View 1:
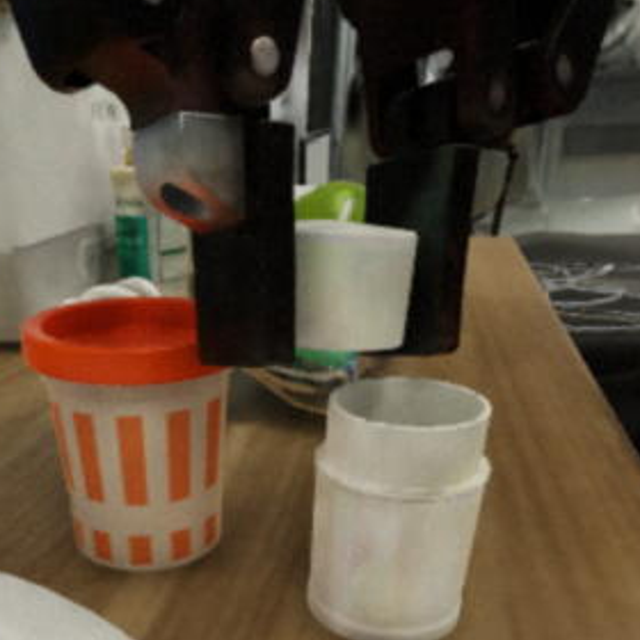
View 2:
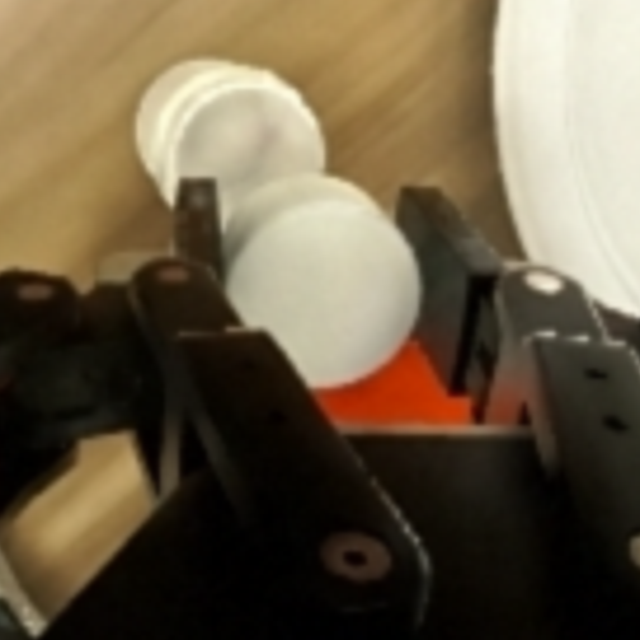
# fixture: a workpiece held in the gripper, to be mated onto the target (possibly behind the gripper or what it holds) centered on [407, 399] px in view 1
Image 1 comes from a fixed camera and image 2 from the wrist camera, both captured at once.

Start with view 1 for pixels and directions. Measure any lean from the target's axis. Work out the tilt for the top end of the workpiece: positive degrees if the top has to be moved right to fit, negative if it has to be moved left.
-3°
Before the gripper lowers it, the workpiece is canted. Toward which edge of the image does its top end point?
Right
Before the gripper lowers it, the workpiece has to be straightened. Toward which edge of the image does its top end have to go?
Left
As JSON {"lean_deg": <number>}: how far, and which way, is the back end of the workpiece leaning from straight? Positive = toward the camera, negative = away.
{"lean_deg": -7}
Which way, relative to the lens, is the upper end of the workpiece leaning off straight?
Away from the lens
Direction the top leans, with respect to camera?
Away from the camera.
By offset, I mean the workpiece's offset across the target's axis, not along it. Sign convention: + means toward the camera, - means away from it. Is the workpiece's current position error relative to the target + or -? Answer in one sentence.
The error is -.
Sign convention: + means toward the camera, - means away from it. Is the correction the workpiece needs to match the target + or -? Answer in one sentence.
The correction is +.
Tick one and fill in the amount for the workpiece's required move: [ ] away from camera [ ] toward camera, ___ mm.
Toward camera, 5.9 mm
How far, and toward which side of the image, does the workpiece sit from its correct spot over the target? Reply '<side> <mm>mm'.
left 18.2mm
